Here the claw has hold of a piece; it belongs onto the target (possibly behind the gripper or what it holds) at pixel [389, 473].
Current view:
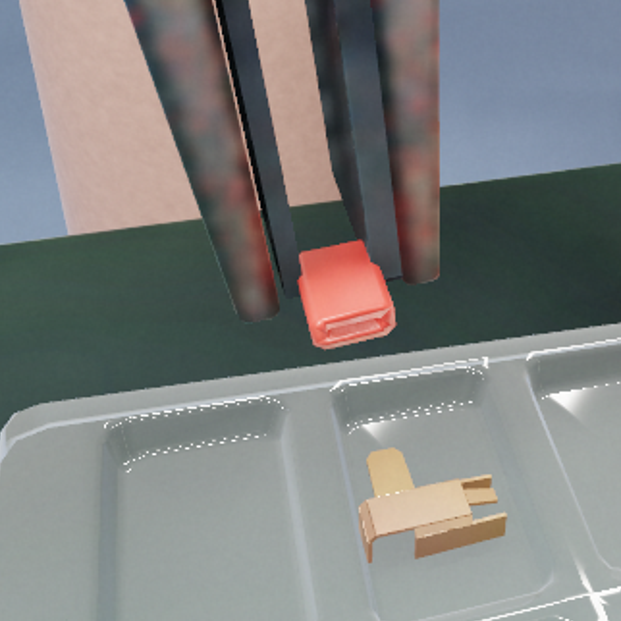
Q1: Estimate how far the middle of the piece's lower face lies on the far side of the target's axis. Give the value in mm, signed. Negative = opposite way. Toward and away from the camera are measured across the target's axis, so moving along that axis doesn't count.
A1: -0.9

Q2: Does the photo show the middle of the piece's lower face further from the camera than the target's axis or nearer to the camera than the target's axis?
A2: Nearer

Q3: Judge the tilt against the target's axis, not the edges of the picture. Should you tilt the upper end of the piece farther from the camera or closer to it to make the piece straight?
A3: farther

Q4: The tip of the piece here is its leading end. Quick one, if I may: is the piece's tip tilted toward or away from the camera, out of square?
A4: Away

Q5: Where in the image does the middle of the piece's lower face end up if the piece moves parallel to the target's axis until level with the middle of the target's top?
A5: (351, 481)

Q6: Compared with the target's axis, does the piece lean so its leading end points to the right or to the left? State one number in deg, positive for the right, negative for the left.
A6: 6

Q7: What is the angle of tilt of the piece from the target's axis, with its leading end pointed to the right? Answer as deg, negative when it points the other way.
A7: 6

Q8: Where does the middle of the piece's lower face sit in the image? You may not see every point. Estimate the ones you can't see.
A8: (346, 307)
